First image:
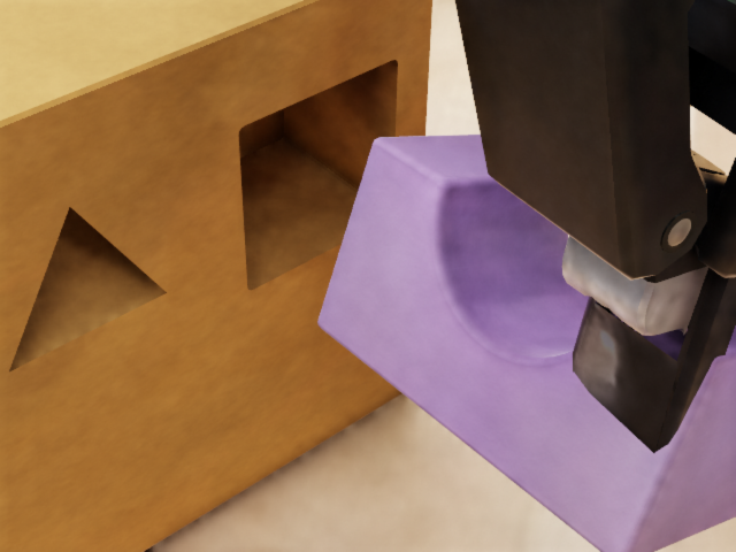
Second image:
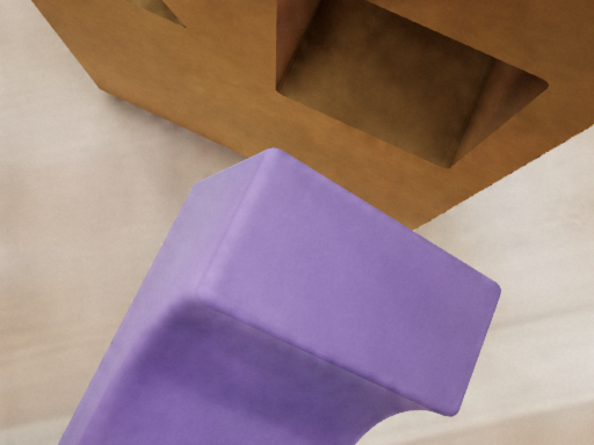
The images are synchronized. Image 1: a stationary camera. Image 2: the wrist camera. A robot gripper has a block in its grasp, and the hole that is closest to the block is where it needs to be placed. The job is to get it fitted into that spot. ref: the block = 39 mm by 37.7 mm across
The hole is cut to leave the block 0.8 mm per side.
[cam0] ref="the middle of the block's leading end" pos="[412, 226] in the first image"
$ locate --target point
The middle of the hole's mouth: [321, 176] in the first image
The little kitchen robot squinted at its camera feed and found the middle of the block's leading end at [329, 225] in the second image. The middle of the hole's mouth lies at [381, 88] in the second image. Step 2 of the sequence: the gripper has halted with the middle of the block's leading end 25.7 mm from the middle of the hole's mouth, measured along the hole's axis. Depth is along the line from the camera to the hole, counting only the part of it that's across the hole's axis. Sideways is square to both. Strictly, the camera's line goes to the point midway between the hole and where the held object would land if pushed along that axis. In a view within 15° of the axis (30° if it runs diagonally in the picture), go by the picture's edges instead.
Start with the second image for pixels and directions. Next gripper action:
Swing the block's back end 2° further from the camera, pivoting on its leading end. Turn it 22° anticlockwise, as seen from its back end. Shift the block 1.6 mm to the left and 2.4 mm further from the camera. Then slide it straight in.
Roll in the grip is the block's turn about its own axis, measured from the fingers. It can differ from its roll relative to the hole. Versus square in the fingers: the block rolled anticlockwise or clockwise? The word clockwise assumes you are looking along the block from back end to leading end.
clockwise
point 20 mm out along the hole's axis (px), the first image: [386, 224]
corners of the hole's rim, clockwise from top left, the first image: [238, 128], [398, 57], [392, 217], [247, 292]
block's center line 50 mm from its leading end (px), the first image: [610, 361]
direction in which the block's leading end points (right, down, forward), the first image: [-0.65, -0.48, 0.59]
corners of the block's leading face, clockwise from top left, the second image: [194, 179], [273, 140], [508, 286], [359, 270]
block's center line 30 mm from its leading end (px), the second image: [246, 411]
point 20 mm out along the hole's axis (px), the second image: [333, 192]
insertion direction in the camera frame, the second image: [0.42, -0.89, 0.18]
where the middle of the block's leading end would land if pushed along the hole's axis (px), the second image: [392, 86]
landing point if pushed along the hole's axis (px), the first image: [327, 164]
